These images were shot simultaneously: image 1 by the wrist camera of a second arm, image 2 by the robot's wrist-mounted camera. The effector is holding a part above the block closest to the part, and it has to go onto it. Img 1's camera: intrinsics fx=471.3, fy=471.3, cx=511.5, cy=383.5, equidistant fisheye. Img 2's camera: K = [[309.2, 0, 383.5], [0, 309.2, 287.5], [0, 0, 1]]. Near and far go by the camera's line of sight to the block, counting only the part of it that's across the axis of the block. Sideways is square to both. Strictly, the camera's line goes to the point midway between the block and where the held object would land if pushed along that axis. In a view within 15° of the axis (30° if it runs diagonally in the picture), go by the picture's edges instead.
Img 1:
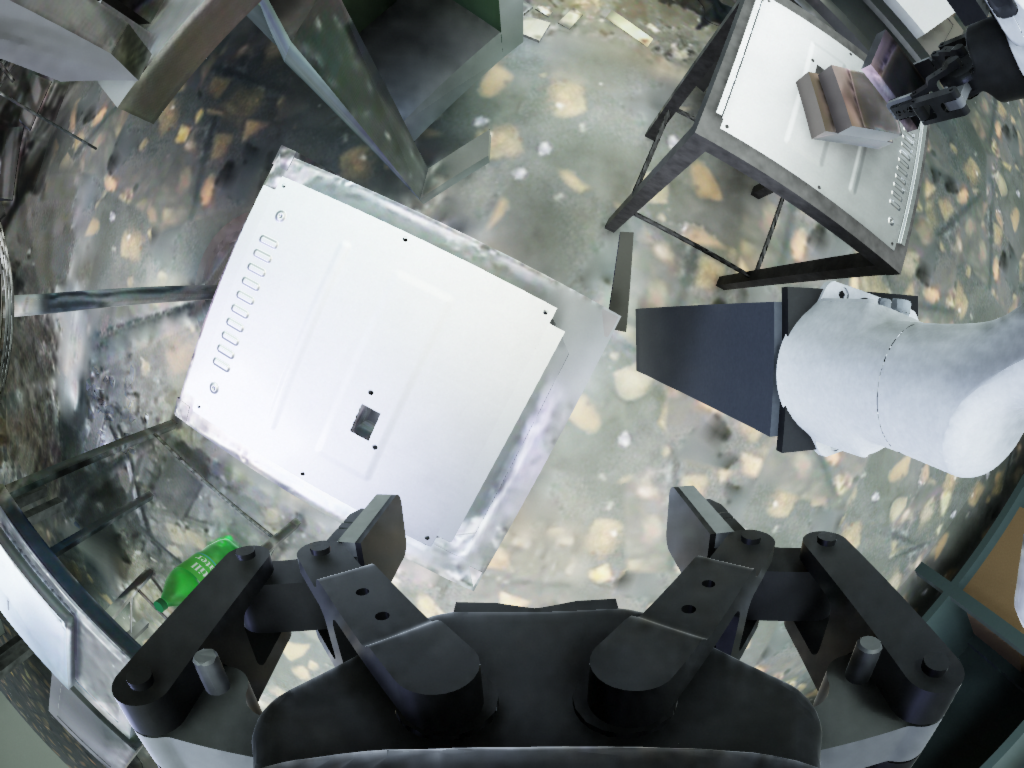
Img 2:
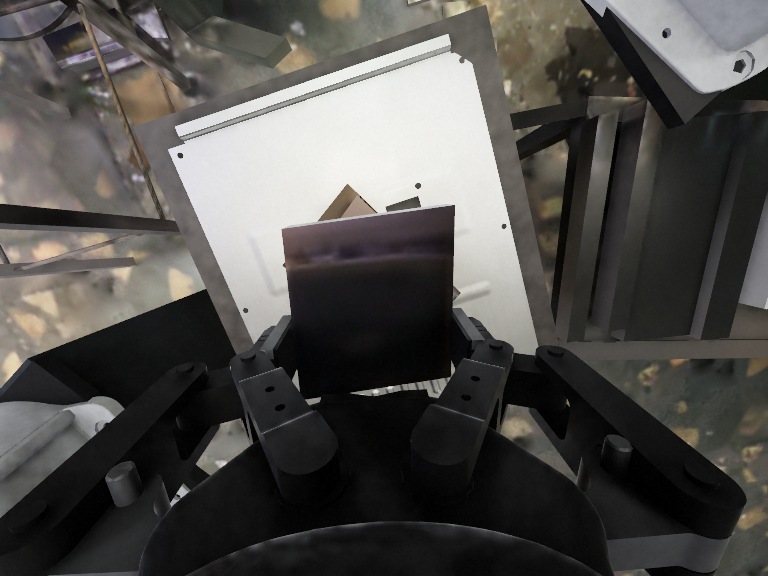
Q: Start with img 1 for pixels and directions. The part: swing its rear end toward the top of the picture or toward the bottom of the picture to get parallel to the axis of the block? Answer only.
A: up
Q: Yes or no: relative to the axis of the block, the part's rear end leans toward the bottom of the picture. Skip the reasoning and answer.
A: yes
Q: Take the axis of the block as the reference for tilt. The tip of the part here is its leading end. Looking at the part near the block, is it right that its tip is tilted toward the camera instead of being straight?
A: Yes
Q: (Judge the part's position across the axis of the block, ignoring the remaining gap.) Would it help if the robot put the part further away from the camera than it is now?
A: Yes
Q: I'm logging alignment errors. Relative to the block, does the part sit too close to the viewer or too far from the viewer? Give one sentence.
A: It sits too close to the viewer.
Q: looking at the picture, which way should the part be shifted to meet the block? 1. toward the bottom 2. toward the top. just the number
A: 1
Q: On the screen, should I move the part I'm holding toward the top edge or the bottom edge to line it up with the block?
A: bottom
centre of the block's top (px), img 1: (868, 100)
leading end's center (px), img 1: (893, 81)
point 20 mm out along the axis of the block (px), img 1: (879, 94)
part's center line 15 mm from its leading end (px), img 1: (902, 77)
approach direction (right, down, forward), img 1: [0.02, -0.14, 0.99]
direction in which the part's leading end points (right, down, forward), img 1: [-0.05, -0.19, 0.98]
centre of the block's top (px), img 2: (371, 288)
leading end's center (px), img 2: (371, 299)
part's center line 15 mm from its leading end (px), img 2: (371, 310)
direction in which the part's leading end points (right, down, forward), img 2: [-0.04, -0.29, 0.96]
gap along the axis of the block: 50.5 mm
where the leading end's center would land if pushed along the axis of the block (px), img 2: (371, 280)
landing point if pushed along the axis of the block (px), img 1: (866, 97)
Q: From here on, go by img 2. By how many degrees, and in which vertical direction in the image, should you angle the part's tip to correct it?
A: 5° down
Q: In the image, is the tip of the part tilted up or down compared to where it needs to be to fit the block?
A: up
